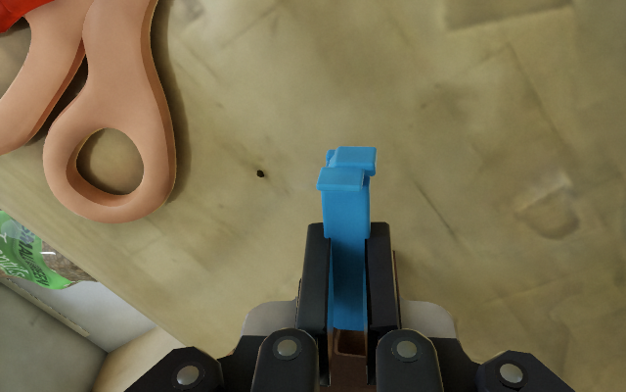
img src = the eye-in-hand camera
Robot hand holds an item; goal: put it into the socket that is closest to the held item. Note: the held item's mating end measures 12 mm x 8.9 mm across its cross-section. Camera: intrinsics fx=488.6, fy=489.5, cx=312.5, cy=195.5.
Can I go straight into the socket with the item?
No. Tilt the item's rear end 11 degrees right, pivoting on its leading end. Twist it 6 degrees counterclockwise, as seen from its rear end. Shift the item 3.4 mm right and 1.1 mm toward the camera. Then slide it straight in.
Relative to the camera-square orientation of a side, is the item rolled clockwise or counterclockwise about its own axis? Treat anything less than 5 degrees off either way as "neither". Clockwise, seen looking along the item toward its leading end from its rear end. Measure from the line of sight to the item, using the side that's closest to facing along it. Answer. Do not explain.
clockwise
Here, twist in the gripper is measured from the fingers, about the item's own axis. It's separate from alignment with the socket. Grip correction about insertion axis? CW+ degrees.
-5°
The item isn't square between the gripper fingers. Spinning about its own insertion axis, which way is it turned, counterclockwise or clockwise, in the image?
clockwise
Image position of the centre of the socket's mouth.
(357, 342)
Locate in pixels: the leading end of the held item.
(352, 319)
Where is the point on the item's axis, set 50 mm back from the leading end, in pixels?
(346, 185)
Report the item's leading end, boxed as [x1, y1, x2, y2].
[332, 307, 370, 332]
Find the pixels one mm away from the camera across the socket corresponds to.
2.6
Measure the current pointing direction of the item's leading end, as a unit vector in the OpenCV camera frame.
[0.07, 0.81, 0.58]
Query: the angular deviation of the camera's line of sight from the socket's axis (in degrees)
39 degrees
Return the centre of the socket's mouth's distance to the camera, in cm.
16.1 cm
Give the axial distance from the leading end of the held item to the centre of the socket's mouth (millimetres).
8.0 mm
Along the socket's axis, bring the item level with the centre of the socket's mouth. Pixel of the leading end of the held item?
(347, 336)
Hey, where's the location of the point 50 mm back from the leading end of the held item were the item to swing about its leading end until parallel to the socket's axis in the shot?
(384, 187)
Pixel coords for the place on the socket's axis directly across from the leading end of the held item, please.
(362, 325)
